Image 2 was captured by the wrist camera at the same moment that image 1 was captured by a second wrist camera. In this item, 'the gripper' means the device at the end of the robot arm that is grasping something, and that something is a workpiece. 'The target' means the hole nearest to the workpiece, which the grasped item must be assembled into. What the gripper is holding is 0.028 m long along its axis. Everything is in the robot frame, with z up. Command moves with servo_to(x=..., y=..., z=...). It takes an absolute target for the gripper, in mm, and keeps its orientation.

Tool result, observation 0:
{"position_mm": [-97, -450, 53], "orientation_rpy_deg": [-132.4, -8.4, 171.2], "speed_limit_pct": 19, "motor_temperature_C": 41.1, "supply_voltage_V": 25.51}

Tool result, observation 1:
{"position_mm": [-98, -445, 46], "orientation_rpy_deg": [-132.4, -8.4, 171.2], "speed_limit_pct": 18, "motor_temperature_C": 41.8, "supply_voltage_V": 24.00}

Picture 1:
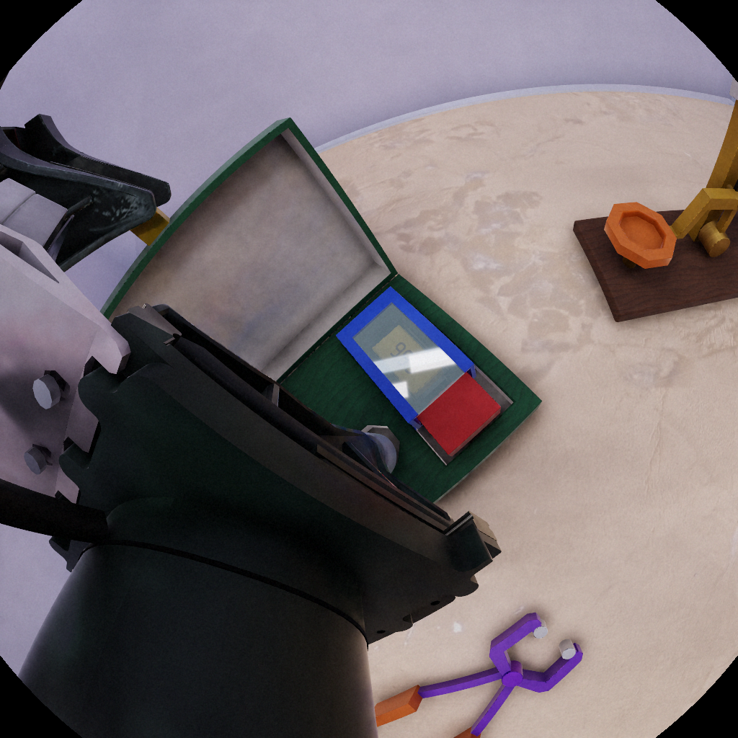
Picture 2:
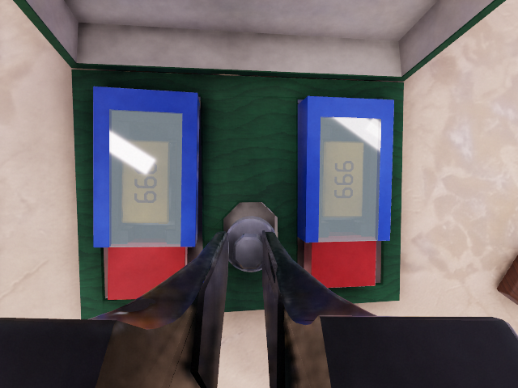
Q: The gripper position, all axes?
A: [-98, -445, 46]

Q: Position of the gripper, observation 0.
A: [-97, -450, 53]
